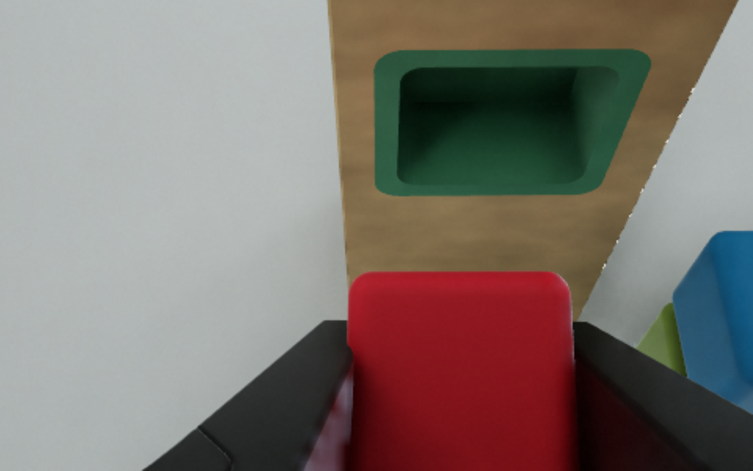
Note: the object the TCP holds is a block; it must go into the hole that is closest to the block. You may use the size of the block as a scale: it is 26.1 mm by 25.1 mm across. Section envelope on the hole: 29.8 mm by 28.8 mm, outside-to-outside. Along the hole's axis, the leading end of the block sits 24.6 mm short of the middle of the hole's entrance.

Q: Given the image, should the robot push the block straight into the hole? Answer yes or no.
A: No. Swing the block's back end 2.8 degrees right and 16.6 degrees toward the camera, pivoting on its leading end. Move the block 7.5 mm right and 4.0 mm away from the camera. Then push it straight in.
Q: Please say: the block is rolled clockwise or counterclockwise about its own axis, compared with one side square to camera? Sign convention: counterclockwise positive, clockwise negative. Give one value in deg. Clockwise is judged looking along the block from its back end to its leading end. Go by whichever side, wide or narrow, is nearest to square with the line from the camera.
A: -3.0
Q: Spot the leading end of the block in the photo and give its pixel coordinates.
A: (453, 282)
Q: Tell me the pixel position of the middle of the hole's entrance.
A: (499, 131)
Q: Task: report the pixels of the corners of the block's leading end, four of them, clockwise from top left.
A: (349, 268), (569, 268), (537, 294), (361, 294)
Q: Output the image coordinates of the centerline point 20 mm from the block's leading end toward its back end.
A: (456, 451)
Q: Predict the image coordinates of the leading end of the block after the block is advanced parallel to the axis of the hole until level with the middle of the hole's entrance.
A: (444, 119)
